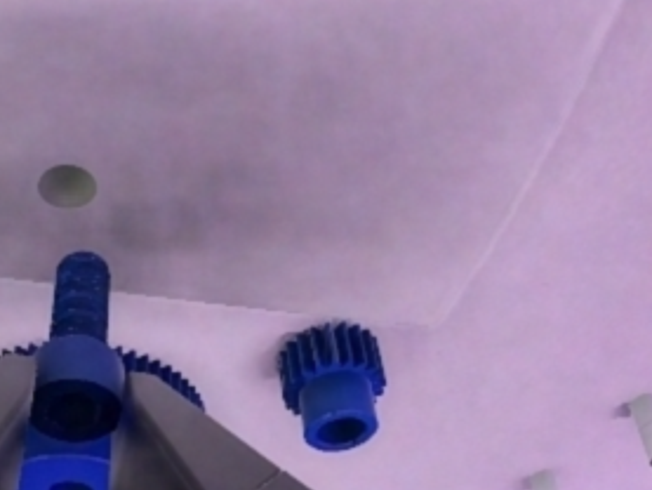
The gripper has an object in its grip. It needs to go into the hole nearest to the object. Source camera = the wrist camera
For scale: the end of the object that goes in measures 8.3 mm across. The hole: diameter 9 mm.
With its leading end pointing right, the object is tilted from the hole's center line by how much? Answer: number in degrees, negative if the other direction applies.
0
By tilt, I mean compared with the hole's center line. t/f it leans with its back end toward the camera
true
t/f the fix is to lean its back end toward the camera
false
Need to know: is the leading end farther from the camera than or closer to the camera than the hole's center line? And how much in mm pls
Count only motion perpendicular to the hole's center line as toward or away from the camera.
farther, 8.5 mm
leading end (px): [83, 272]
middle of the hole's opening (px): [67, 188]
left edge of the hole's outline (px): [38, 186]
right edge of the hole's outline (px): [96, 190]
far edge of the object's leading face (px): [82, 292]
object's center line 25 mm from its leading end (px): [77, 392]
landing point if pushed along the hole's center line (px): [85, 229]
